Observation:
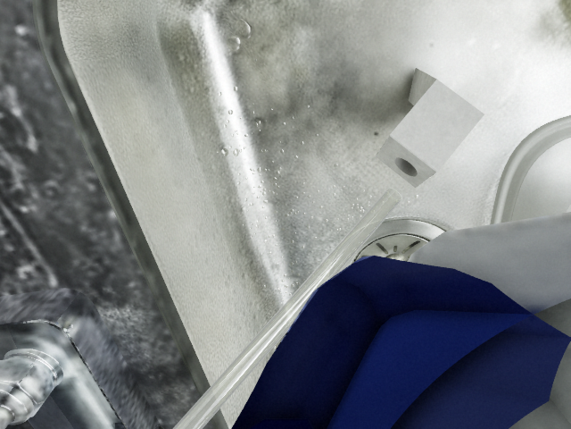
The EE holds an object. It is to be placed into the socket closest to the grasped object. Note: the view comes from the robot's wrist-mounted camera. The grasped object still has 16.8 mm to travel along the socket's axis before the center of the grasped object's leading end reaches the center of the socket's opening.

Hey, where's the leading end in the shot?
(394, 194)

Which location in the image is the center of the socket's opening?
(405, 167)

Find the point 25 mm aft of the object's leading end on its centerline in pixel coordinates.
(367, 225)

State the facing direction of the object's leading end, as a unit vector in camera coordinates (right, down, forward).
[0.67, -0.69, 0.26]

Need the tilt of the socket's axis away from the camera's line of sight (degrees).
67

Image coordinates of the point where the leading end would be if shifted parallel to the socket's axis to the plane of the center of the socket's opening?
(412, 172)

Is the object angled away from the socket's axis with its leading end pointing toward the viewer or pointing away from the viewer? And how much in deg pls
9° away

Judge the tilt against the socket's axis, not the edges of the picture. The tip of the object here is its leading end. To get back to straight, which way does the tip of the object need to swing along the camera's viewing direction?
Toward the camera

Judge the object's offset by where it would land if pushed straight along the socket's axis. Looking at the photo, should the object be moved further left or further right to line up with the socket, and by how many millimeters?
Further left, 5 mm

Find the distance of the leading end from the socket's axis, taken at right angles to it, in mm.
5
